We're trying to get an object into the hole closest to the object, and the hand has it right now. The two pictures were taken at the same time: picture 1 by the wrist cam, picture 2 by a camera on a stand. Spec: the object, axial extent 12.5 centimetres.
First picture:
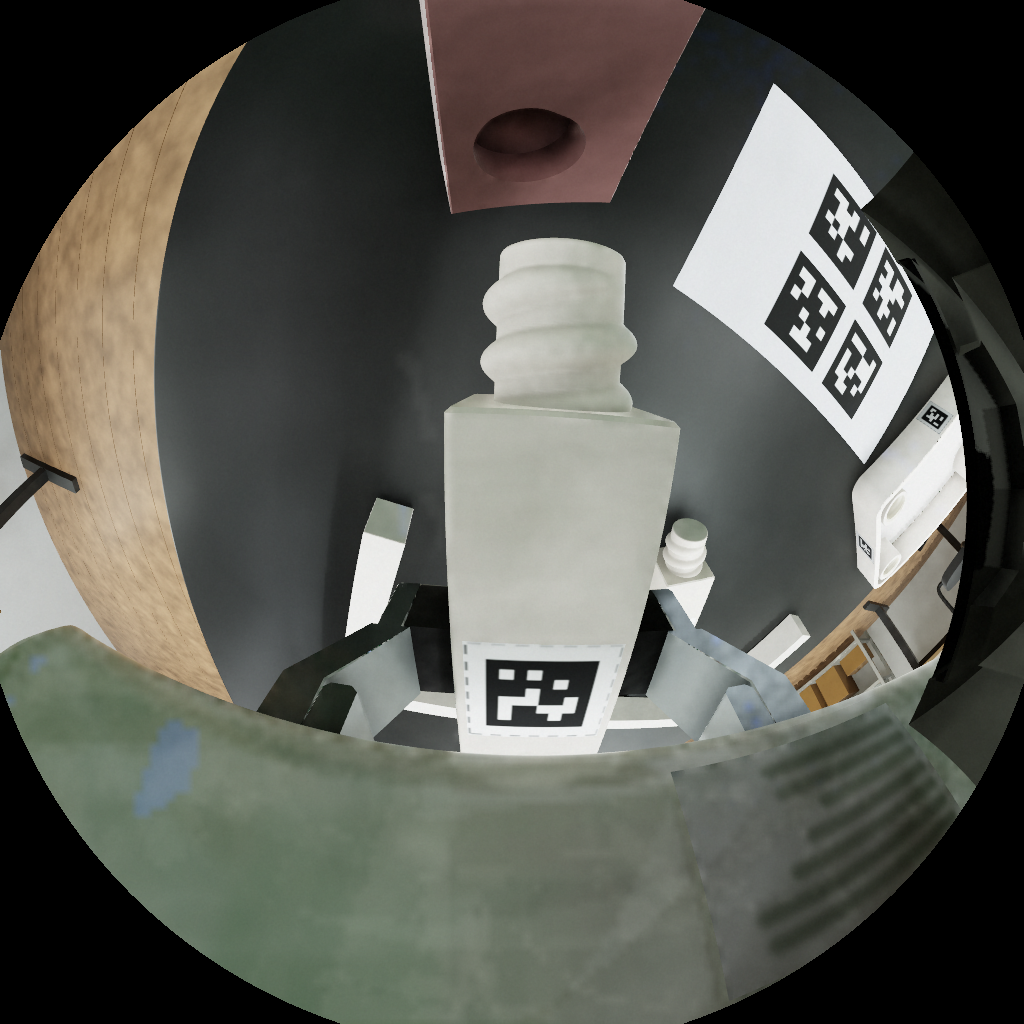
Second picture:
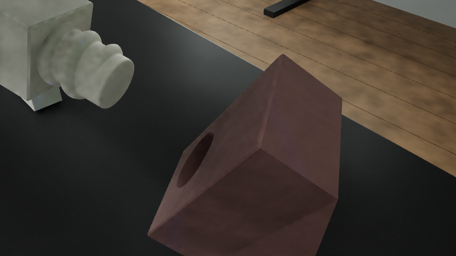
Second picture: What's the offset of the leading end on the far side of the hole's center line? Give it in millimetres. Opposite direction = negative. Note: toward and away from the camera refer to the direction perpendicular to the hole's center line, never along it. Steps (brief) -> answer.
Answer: The second picture: leading end at [118, 84], hole at [195, 159]
The first picture: leading end at [562, 257], hole at [531, 146]
Let g be the gap along the axis, d the offset away from the second picture's camera, and s the offset downward in the second picture
s ≈ -8.2 mm
In the second picture it looks 38.1 mm out along the axis: 0.97 g + 0.22 d + 0.01 s = 38.1
In the first picture it looks -1.3 mm across the axis (right is positive): -0.88 d + 0.48 s = -1.3
Solving: g = 40.0 mm, d = -3.0 mm
Answer: -3.0
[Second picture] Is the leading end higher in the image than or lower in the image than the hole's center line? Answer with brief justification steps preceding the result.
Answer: Leading end at [118, 84], hole at [195, 159]
Gap along the axis ≈ 39.9 mm
Pushed straight in, it lands at [207, 142]
Its miss has a component of 21.0 px up in the image
Scale that way ≈ 2.56 px/mm
Offset = 21.0 / 2.56 = 8.2 mm
Answer: Higher
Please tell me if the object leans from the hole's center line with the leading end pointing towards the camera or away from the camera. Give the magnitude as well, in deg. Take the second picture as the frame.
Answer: Towards, 21 degrees
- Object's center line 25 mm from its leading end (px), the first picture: [555, 402]
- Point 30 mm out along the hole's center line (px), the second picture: [129, 118]
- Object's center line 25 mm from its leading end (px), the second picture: [62, 52]
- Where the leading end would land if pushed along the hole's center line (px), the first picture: [515, 123]
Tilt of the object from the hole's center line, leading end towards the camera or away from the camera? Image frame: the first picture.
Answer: Towards
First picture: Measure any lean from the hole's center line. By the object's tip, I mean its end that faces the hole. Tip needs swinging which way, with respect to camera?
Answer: Away from the camera.
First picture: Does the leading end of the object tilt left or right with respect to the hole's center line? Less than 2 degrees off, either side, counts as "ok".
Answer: Right
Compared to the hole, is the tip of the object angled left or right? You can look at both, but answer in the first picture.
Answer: Right.
